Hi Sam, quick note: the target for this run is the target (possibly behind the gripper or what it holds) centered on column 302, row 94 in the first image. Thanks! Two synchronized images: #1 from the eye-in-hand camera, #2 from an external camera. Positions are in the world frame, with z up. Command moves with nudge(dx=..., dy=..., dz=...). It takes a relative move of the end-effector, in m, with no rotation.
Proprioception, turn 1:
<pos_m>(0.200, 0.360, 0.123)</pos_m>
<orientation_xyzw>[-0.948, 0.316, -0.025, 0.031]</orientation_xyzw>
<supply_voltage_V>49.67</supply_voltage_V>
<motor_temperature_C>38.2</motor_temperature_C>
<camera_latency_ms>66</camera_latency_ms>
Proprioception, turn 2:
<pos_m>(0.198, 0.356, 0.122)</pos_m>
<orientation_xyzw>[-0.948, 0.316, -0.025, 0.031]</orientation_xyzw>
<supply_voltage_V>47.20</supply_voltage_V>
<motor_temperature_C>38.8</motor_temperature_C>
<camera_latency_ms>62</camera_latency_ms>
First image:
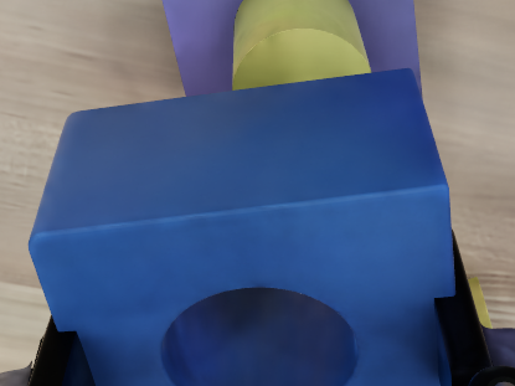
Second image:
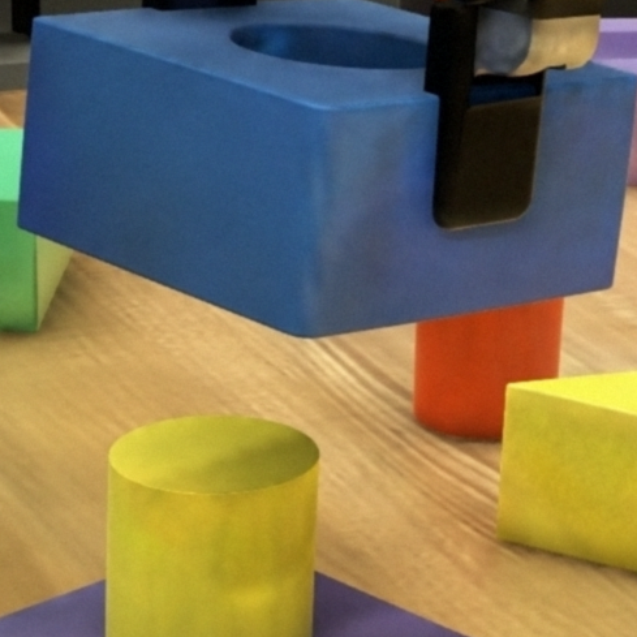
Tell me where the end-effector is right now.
(0.198, 0.356, 0.122)
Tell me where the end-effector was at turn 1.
(0.200, 0.360, 0.123)
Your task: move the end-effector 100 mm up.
nudge(dx=0.000, dy=0.000, dz=0.100)
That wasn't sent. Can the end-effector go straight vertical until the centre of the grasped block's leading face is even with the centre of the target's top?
nudge(dx=0.000, dy=0.000, dz=-0.037)
